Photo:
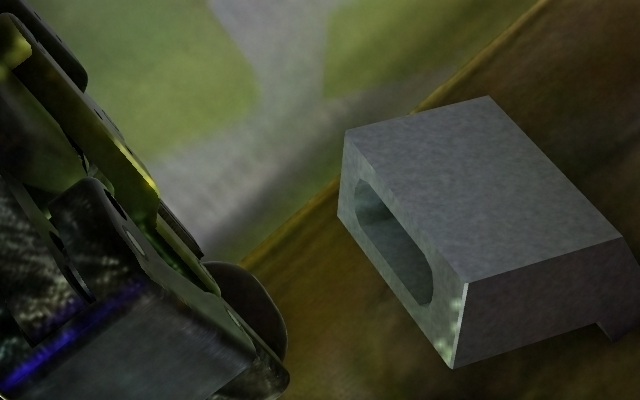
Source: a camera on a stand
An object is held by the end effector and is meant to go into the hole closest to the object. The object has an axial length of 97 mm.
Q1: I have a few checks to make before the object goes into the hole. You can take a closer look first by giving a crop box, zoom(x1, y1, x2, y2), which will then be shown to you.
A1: zoom(210, 40, 540, 370)
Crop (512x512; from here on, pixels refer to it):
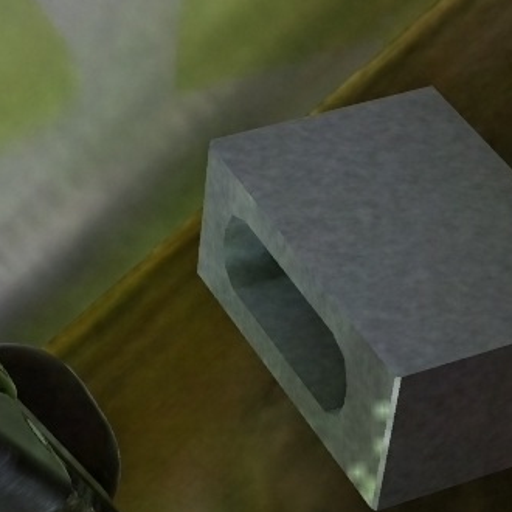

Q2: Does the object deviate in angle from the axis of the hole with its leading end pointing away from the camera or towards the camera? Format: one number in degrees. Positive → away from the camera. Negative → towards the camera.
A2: -8

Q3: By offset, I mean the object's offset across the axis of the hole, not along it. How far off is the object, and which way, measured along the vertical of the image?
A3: 6.1 mm toward the bottom

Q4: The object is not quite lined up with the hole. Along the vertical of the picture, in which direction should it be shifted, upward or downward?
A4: Upward

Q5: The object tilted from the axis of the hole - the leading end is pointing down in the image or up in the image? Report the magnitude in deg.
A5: up, 8°

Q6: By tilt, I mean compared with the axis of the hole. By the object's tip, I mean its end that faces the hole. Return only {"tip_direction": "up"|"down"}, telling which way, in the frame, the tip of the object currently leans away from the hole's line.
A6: {"tip_direction": "up"}

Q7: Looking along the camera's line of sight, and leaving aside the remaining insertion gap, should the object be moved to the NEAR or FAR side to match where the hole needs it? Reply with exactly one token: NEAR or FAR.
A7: NEAR

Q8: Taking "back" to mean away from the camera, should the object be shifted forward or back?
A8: forward

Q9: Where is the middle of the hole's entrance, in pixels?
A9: (282, 312)

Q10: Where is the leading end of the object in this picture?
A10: (97, 409)

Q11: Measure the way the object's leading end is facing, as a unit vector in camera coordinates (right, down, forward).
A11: [0.89, -0.39, 0.24]

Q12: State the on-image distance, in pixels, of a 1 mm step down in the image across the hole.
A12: 6.7

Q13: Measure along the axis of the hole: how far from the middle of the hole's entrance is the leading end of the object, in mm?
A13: 31.2 mm

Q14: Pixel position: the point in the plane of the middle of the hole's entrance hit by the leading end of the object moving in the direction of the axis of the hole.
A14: (285, 354)

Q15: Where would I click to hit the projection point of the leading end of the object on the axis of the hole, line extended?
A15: (92, 366)
